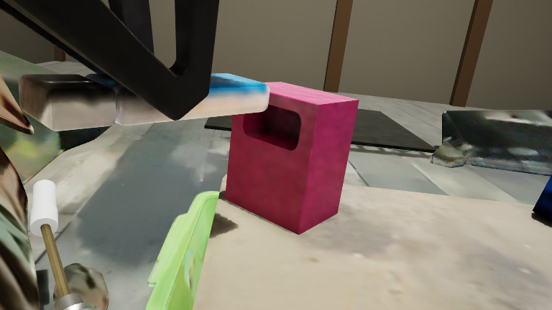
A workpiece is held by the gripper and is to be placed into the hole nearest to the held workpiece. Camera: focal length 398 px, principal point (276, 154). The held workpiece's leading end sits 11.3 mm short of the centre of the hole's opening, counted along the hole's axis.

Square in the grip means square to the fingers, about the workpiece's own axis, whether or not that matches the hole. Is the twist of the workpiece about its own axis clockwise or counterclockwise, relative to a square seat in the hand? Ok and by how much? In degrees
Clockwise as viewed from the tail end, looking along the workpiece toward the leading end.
8° counterclockwise
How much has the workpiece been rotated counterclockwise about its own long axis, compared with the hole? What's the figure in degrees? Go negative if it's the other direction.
-1
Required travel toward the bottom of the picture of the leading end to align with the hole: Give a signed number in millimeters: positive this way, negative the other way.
14.1
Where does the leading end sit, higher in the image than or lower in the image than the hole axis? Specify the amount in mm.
14.1 mm higher
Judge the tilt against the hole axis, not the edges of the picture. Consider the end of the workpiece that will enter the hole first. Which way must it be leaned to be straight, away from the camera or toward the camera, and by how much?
Away from the camera, 4°
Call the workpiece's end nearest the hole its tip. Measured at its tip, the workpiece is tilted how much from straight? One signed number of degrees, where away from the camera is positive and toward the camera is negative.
-4°
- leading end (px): (249, 91)
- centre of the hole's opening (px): (270, 124)
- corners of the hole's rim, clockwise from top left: (245, 98), (302, 113), (296, 152), (242, 134)
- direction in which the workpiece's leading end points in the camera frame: [0.66, -0.15, 0.73]
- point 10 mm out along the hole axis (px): (254, 127)
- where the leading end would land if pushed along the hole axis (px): (267, 90)
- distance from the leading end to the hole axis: 14.1 mm
